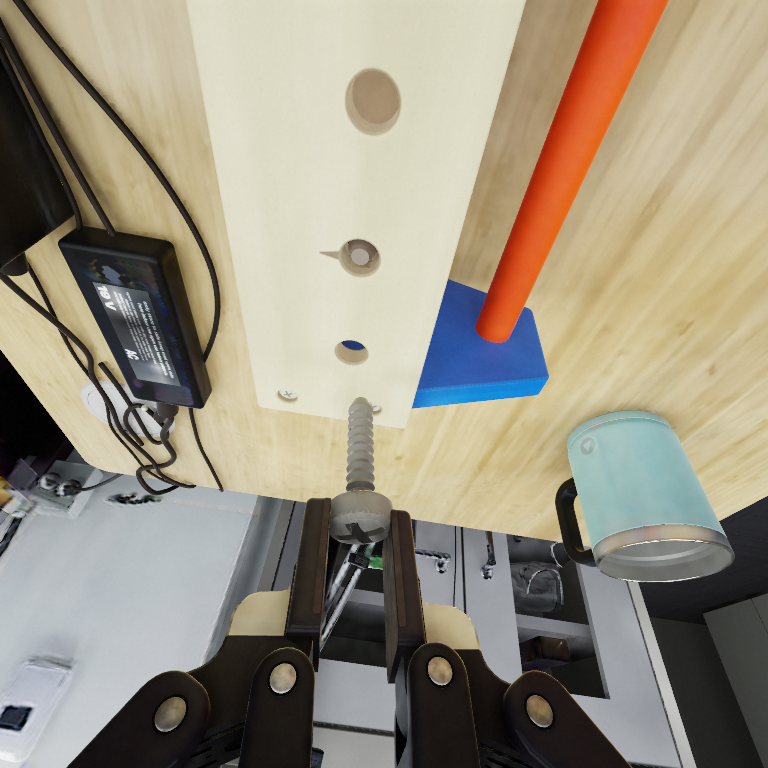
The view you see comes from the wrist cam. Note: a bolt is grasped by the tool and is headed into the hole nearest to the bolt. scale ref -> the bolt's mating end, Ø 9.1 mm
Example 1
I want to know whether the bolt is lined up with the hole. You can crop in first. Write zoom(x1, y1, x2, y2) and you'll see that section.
zoom(260, 270, 450, 460)
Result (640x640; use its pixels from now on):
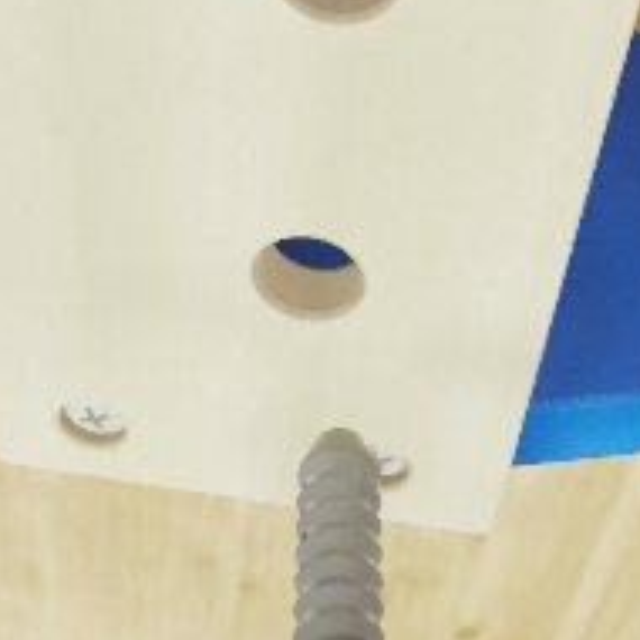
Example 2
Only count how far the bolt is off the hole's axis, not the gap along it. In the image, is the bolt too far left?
No
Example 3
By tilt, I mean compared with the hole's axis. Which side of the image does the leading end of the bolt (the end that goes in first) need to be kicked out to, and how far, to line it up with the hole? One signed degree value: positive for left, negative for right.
-7°
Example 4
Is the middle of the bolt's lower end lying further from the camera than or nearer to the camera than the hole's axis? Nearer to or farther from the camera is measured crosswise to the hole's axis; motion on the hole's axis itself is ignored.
further
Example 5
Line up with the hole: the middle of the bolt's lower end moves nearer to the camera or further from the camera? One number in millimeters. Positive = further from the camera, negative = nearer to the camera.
-8.8
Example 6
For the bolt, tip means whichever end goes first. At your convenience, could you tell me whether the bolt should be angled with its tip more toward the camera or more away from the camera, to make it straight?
Toward
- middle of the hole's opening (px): [308, 280]
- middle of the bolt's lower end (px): [339, 444]
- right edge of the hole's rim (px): [361, 291]
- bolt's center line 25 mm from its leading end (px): [338, 637]
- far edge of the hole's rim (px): [301, 317]
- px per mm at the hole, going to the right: 8.9
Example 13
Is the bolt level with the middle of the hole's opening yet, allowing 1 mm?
no
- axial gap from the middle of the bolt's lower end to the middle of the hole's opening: 15.5 mm
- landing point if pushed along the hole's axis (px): [356, 344]
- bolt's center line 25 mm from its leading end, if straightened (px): [305, 638]
